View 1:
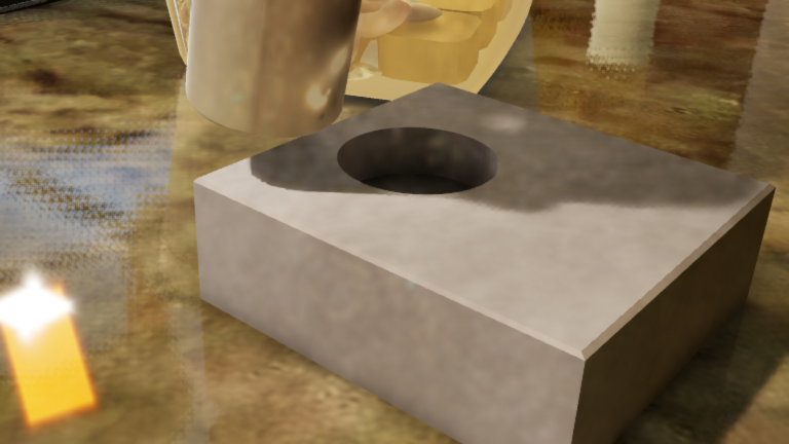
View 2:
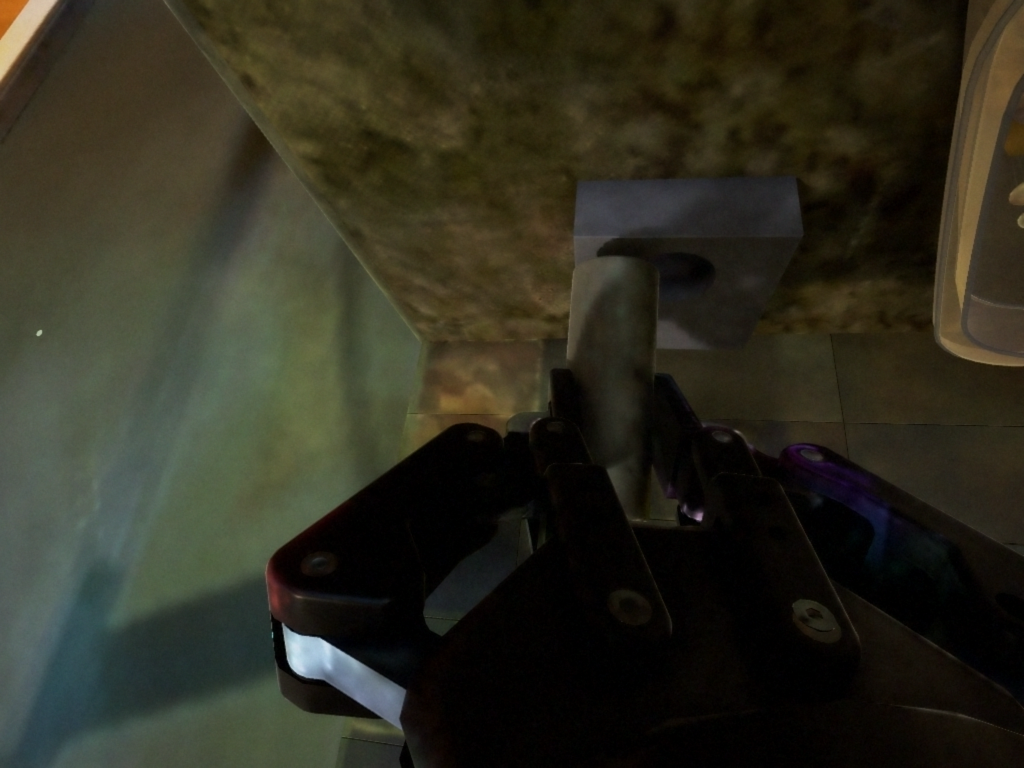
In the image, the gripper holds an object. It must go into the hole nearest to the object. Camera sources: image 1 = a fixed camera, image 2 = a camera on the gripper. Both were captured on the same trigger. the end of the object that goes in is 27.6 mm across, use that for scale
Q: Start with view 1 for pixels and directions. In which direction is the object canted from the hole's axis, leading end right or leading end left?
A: Left
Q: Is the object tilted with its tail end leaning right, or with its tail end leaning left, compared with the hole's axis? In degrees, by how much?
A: 8 degrees right
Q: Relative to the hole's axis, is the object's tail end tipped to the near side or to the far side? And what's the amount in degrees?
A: 9 degrees to the near side
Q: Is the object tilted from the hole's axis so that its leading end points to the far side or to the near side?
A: Far side
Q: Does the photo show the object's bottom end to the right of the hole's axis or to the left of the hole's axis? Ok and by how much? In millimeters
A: 28.0 mm left
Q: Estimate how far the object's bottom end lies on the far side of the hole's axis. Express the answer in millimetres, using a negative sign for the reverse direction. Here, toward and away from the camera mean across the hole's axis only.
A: -2.1
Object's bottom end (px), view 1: [265, 98]
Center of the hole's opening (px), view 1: [418, 158]
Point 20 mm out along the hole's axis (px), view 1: [424, 54]
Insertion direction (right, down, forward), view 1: [-0.04, 0.88, 0.47]
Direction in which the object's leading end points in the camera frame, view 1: [-0.19, 0.79, 0.58]
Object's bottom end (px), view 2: [615, 273]
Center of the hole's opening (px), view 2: [671, 278]
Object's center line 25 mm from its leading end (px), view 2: [611, 346]
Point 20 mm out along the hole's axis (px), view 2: [672, 326]
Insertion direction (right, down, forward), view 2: [0.10, -0.91, 0.40]
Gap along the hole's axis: 11.9 mm
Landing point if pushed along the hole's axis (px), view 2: [616, 243]
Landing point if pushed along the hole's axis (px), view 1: [266, 159]
